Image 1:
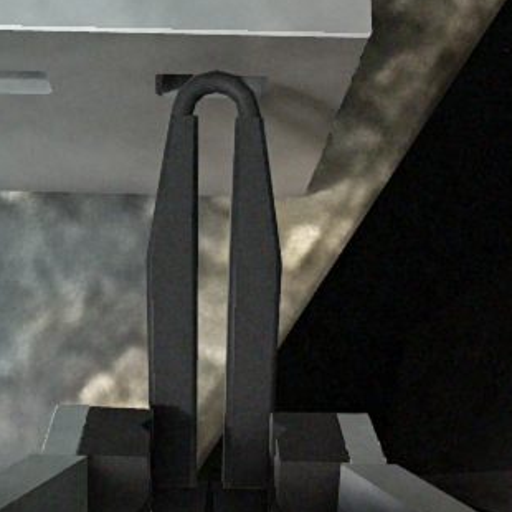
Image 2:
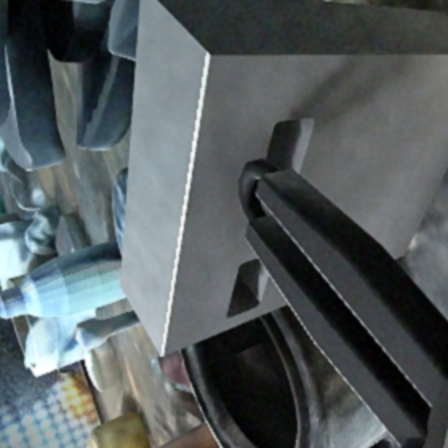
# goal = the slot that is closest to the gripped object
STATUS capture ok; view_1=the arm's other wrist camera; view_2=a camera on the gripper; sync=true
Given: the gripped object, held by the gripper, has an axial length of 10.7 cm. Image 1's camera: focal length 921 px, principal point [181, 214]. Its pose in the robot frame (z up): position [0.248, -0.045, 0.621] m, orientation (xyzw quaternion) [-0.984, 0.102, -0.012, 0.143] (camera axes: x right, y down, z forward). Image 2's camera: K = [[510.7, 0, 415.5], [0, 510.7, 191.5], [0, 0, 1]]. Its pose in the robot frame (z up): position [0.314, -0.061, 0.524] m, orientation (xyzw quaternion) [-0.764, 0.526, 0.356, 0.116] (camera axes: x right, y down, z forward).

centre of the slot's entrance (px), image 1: [212, 86]
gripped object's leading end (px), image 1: [216, 71]
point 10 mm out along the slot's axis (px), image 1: [211, 136]
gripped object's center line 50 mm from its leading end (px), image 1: [211, 357]
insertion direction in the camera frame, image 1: [0.03, -0.96, 0.28]
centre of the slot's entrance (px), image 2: [285, 160]
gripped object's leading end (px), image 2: [243, 173]
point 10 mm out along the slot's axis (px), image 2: [311, 188]
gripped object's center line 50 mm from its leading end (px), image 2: [406, 363]
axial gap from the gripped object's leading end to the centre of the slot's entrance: 2 mm
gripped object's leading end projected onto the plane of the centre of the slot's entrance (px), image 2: [237, 166]
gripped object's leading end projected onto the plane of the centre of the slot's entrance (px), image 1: [216, 59]
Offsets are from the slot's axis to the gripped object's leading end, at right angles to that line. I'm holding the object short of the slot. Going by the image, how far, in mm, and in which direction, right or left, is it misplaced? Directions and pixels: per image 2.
8 mm, left
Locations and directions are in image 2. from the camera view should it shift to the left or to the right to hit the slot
to the right
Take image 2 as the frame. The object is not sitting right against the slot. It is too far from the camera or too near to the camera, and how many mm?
Too near to the camera, by 8 mm.
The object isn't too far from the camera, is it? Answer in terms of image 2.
No, it isn't.
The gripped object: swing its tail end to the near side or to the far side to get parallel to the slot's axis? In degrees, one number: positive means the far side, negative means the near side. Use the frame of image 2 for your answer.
0
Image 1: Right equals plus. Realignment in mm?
-1 mm
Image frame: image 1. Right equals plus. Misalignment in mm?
1 mm
